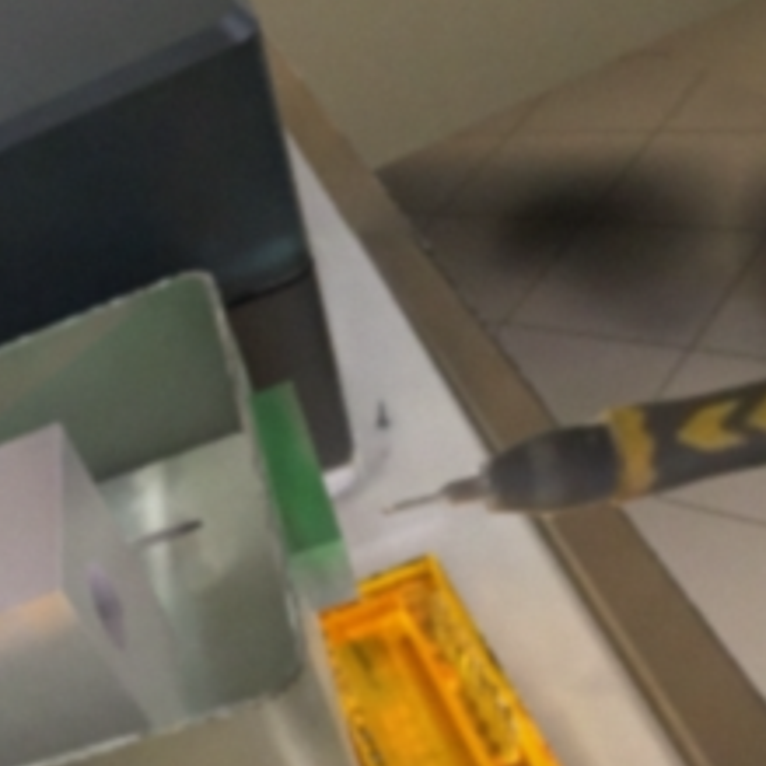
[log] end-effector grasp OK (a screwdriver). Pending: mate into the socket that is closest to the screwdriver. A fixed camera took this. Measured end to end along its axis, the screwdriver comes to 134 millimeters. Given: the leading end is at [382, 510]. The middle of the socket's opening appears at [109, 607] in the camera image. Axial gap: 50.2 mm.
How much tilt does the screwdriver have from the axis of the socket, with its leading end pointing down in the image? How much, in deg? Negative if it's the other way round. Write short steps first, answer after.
Leading end at [382, 510]
50 mm back along its center line: [704, 439]
If it were straight, that would be at [688, 401]
The difference has a component of 40.8 px down in the image
At about 6.4 px/mm, that's 40.8 / 6.4 = 6.4 mm
Its tail end leans asin(6.4 / 50) = 7° that way, so its leading end points up in the image
Answer: -7
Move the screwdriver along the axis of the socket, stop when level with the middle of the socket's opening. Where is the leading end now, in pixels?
[110, 608]
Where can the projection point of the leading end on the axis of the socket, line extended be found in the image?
[382, 510]
